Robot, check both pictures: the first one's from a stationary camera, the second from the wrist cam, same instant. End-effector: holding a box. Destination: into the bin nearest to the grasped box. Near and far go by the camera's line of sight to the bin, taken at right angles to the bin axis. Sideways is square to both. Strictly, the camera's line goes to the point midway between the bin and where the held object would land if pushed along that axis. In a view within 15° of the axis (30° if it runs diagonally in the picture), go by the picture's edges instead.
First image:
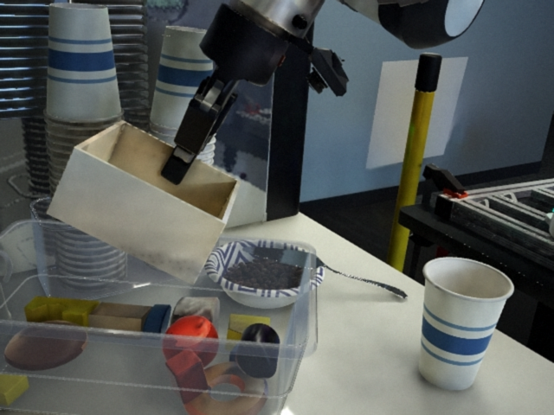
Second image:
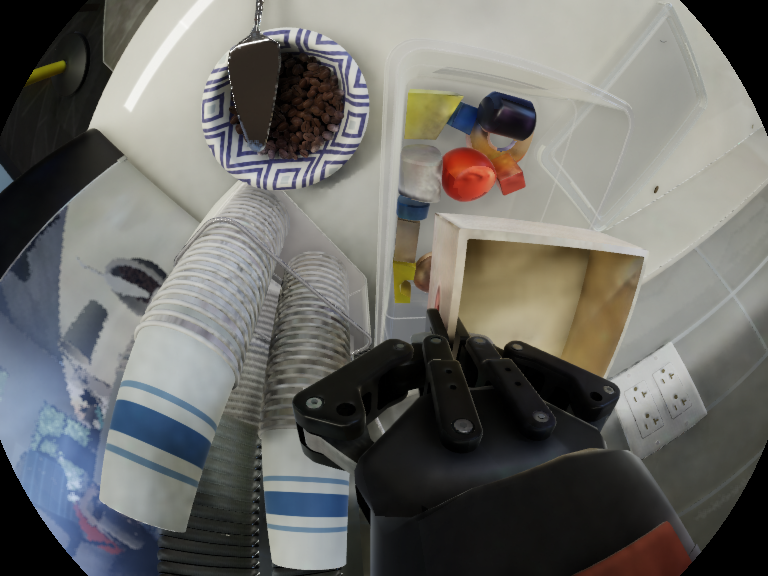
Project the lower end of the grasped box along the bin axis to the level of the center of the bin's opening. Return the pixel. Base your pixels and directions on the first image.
[142, 271]

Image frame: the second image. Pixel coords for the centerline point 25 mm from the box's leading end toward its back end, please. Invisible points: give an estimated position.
[525, 322]

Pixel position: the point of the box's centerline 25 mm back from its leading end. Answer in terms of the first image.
[152, 200]

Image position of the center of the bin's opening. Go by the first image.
[141, 272]

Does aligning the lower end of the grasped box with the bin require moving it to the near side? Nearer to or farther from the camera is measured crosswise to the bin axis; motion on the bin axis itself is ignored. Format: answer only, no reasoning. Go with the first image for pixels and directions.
Yes

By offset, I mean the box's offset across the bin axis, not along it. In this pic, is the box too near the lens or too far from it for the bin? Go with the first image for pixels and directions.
Too far

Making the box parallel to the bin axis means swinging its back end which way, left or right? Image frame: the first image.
Left

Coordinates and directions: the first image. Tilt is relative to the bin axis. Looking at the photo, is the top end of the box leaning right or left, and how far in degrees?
Right, 24°

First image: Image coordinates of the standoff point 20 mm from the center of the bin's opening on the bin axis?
[141, 254]

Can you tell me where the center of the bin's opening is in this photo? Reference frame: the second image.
[493, 263]

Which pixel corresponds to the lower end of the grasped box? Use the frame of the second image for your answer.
[511, 306]

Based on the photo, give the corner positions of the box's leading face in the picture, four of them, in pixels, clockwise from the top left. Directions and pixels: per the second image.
[434, 212], [594, 230], [556, 369], [419, 378]

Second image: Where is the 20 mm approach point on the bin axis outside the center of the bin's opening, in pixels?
[501, 279]

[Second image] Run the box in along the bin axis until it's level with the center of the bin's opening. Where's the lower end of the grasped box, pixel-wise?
[490, 263]

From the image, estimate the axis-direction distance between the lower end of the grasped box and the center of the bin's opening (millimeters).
50.3

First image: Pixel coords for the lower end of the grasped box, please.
[141, 223]
